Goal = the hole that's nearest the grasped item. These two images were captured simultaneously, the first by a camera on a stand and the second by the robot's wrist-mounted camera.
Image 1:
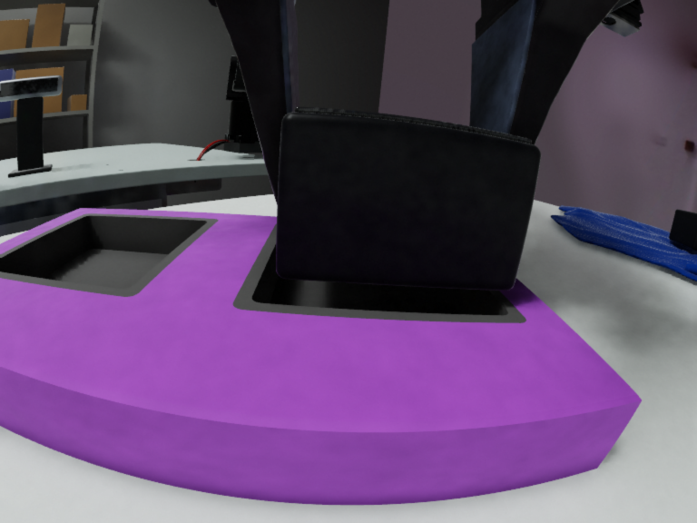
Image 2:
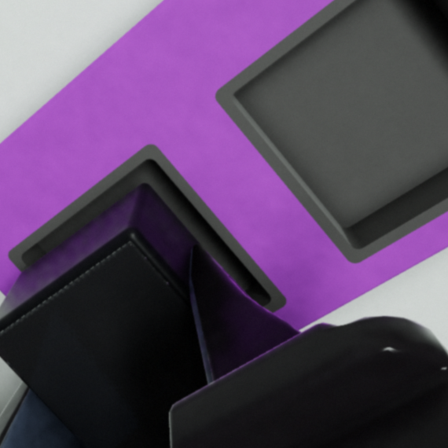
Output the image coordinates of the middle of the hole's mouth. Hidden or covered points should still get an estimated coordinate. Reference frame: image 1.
(373,260)
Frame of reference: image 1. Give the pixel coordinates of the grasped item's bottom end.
(385,247)
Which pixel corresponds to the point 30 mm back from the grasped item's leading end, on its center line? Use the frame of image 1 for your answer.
(398,126)
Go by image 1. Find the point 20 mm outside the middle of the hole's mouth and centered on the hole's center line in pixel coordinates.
(383,179)
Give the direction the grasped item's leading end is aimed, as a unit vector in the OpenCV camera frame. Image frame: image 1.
[-0.09, 0.93, 0.35]
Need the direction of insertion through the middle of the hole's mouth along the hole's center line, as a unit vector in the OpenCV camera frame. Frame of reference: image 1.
[-0.10, 0.93, 0.35]
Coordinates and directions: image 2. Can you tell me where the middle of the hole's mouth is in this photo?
(141,277)
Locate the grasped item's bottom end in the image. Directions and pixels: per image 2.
(137,293)
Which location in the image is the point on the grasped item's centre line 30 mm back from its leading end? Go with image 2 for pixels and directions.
(122,366)
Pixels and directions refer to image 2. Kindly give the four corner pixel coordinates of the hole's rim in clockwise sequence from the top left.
(18,256), (150,155), (274,300), (134,382)
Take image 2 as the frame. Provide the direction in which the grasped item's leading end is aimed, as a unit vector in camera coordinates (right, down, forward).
[0.17, -0.29, 0.94]
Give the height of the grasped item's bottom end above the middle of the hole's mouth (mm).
3 mm
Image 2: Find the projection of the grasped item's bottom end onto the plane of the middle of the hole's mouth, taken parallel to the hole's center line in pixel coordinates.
(138,288)
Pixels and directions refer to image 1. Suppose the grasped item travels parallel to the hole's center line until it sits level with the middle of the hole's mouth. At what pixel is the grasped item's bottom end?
(383,258)
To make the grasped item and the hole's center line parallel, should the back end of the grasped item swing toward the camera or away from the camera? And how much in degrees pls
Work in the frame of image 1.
0°
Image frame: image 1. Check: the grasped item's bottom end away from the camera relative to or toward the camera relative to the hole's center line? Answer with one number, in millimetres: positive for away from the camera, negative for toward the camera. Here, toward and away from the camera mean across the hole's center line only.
3
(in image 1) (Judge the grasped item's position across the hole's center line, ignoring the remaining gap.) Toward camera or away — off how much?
3 mm away from the camera.
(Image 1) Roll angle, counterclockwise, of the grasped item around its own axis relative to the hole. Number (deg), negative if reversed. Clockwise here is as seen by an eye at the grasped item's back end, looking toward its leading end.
0
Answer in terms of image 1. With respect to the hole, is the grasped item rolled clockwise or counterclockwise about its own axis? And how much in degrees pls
0°
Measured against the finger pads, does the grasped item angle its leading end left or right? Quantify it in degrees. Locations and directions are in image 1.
0°
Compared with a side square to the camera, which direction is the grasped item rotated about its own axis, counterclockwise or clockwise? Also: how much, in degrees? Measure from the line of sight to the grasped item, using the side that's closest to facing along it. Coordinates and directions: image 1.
Counterclockwise, 10°
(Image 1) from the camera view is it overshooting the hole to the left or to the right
to the right
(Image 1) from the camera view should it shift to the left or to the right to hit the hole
to the left
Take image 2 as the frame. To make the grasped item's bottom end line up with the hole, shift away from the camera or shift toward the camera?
Toward
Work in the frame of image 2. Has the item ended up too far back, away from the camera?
Yes
